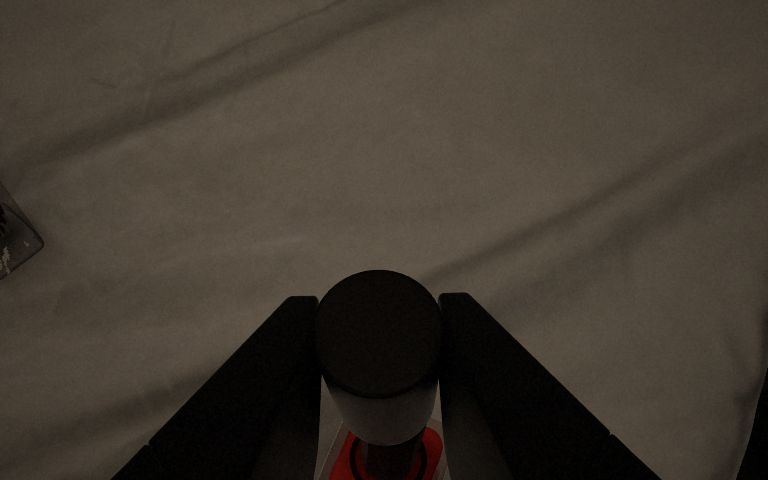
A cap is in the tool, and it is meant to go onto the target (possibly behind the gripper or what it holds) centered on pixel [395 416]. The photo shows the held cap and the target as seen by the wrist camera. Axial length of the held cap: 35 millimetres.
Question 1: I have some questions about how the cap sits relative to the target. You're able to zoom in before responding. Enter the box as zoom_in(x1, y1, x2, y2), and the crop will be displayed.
zoom_in(230, 170, 540, 480)
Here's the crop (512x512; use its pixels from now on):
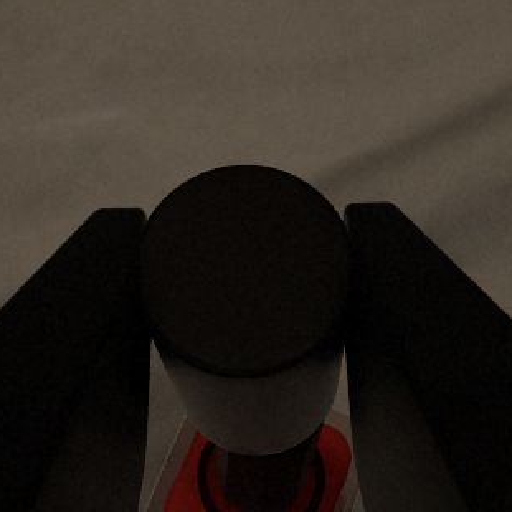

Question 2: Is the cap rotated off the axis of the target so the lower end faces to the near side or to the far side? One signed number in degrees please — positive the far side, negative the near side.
7

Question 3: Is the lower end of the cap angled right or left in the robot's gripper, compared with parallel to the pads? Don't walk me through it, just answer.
right

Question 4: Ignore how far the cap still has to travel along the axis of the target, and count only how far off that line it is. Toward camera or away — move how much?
2.8 mm away from the camera.

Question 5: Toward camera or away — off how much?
2.8 mm toward the camera.

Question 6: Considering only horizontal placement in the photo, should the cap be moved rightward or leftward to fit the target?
It should be moved rightward.

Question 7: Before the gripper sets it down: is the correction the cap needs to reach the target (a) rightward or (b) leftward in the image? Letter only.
a

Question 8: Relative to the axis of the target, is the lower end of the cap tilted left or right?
right

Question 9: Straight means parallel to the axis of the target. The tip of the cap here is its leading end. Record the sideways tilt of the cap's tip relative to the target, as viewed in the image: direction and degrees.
Right, 3°

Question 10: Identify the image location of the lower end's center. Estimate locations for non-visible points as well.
(256, 371)

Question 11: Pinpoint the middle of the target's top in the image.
(272, 407)

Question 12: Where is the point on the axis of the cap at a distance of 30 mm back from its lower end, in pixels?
(245, 282)

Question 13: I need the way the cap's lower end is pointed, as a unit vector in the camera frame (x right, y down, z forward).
[0.03, 0.44, 0.90]

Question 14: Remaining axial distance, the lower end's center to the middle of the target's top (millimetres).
19.7 mm

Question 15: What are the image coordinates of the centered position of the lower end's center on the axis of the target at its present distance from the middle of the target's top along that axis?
(282, 348)

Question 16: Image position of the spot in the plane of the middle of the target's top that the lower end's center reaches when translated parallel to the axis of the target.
(250, 427)
